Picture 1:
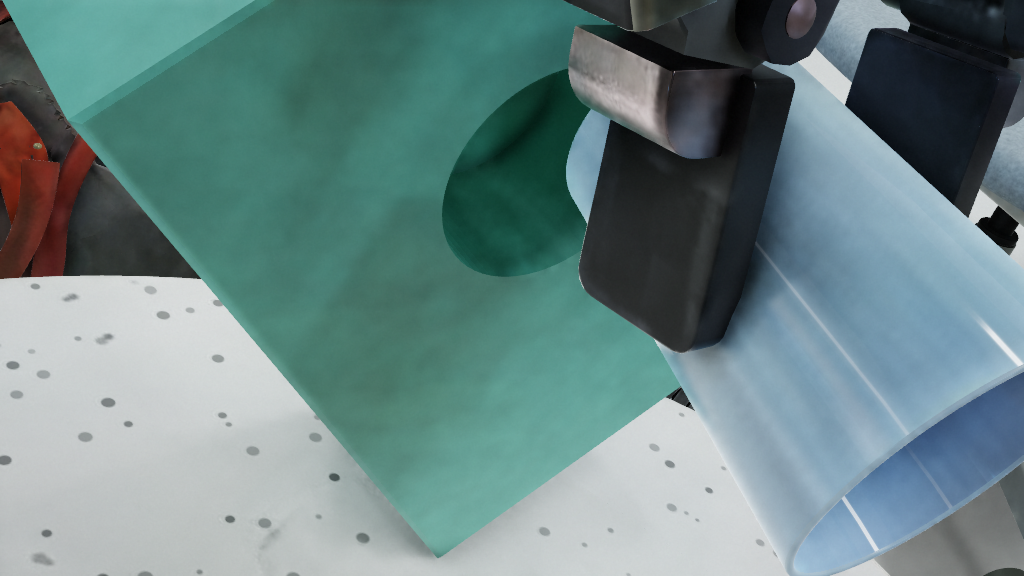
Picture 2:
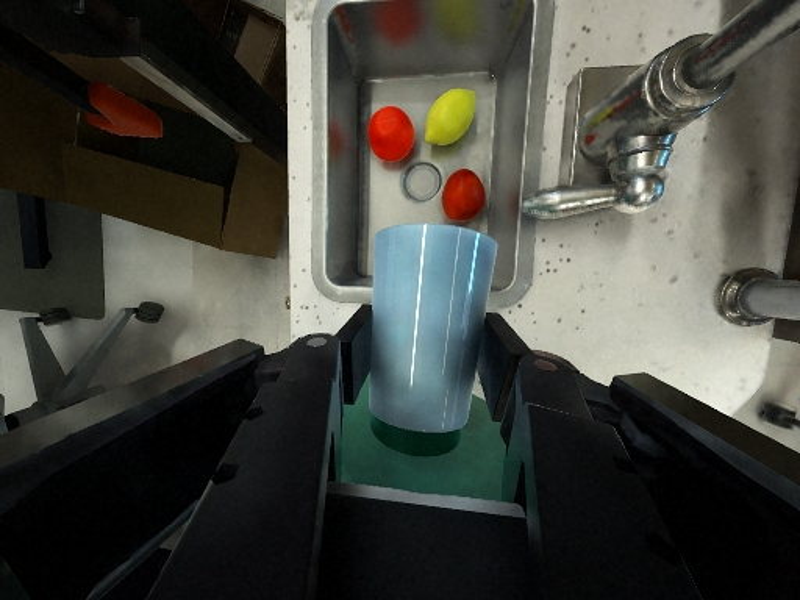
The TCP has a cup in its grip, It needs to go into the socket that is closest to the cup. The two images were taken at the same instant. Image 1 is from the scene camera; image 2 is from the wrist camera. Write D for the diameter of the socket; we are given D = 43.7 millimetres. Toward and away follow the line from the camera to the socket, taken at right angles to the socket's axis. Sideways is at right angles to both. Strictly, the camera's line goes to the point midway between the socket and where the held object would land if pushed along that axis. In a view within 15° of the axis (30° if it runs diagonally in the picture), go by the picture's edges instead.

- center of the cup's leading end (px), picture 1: (672, 121)
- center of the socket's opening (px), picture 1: (554, 176)
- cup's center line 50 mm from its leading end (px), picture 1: (872, 372)
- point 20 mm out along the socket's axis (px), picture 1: (618, 245)
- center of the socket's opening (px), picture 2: (415, 425)
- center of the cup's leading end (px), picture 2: (417, 411)
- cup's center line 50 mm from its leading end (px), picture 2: (430, 284)
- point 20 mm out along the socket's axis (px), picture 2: (419, 385)
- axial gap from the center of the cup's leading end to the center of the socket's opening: 19.8 mm
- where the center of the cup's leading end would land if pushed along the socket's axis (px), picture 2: (411, 458)
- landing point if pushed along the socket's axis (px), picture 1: (600, 56)
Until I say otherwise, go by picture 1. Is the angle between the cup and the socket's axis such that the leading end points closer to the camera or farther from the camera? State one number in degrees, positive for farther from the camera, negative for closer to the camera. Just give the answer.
-6.2
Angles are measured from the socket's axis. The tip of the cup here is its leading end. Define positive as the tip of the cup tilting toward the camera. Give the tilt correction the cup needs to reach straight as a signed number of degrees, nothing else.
-6.2
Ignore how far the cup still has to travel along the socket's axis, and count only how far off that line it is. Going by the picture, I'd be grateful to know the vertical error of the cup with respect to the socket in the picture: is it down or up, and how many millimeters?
Up, 19.6 mm
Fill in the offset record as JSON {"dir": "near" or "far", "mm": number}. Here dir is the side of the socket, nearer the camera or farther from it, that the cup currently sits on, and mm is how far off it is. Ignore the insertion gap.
{"dir": "near", "mm": 12.8}
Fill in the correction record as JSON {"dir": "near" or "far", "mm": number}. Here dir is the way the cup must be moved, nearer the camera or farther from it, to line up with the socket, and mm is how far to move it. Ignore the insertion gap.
{"dir": "far", "mm": 12.8}
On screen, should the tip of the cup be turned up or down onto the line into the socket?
down
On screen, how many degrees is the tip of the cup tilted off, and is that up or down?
7.2°, up
